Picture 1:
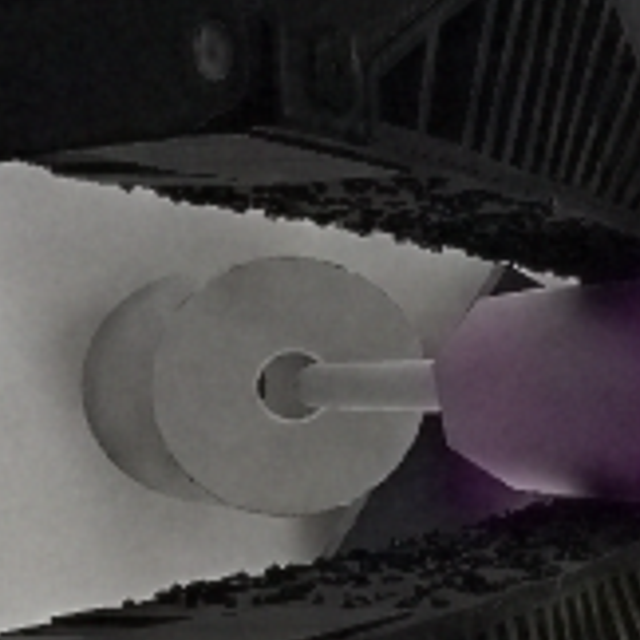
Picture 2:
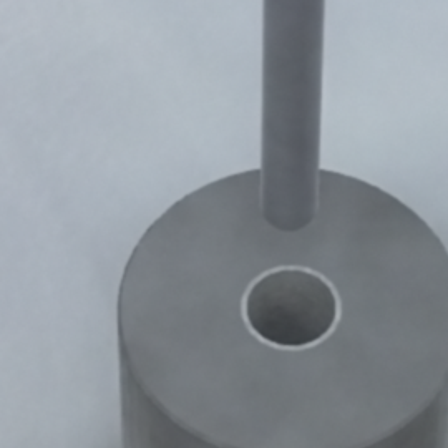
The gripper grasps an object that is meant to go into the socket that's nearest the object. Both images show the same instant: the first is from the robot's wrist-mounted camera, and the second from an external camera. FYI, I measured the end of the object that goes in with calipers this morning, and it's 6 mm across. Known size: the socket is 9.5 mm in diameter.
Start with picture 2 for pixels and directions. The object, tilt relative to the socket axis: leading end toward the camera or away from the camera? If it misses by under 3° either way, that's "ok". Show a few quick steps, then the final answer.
If it were straight, the object would be seen about 33° from end-on
It's seen about 34° from end-on
Its rear end leans 34 - 33 = 1° away from the camera, so its leading end points toward the camera
=> ok
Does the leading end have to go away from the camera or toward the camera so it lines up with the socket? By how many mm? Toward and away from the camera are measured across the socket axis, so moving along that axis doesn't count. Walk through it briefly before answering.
Picture 2: leading end at (288, 213), socket at (291, 307)
Picture 1: leading end at (314, 385), socket at (294, 386)
Let g be the gap along the axis, d the offset away from picture 2's camera, and s the offset to the right in picture 2
s ≈ -0.6 mm
In picture 2 it looks 9.7 mm out along the axis: 0.53 g + 0.85 d = 9.7
In picture 1 it looks 2.5 mm out along the axis: 0.25 g - 0.89 d + 0.37 s = 2.5
Solving: g = 16.0 mm, d = 1.4 mm
=> Toward, 1.4 mm
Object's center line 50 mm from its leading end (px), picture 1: (432, 386)
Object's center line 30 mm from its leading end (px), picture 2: (292, 41)
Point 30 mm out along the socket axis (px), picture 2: (296, 149)
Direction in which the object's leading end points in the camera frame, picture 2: [-0.05, 0.54, 0.84]
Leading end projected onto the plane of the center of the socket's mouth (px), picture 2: (286, 295)
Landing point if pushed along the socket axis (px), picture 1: (282, 385)
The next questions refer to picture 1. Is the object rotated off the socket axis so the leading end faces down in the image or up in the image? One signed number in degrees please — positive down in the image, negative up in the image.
0
